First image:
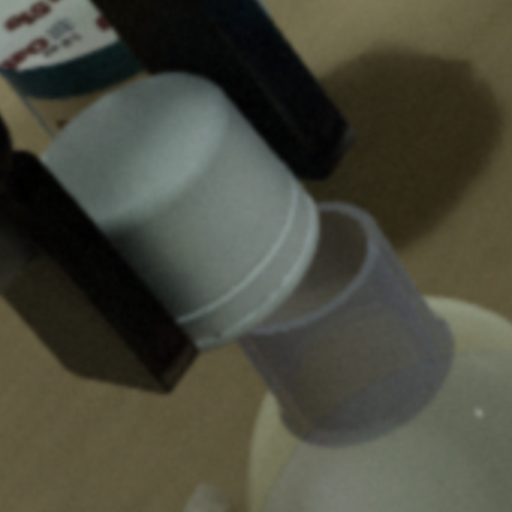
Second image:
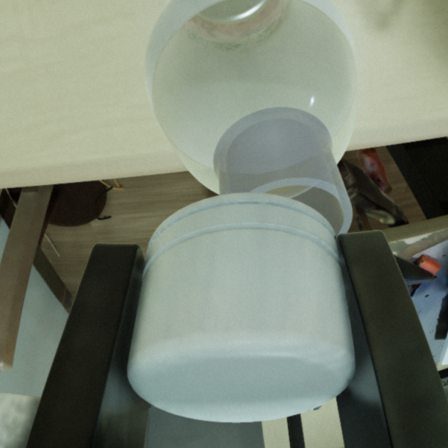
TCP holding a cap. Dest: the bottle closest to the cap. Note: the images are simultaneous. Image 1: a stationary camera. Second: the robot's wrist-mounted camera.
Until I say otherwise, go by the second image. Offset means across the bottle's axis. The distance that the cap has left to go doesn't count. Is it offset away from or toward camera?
Toward
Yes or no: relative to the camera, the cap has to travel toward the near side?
No
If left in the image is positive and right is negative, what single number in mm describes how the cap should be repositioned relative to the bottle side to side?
-8.6 mm
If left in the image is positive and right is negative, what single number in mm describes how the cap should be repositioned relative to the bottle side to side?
-8.6 mm
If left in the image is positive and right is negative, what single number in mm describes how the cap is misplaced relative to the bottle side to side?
+8.6 mm
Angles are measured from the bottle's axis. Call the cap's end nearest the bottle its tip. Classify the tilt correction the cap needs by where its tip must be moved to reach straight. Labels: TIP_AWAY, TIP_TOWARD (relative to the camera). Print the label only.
TIP_TOWARD
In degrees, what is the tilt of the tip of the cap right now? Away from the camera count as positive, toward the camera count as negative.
+3°
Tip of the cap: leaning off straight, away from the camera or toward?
Away
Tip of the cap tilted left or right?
Right
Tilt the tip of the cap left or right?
Left
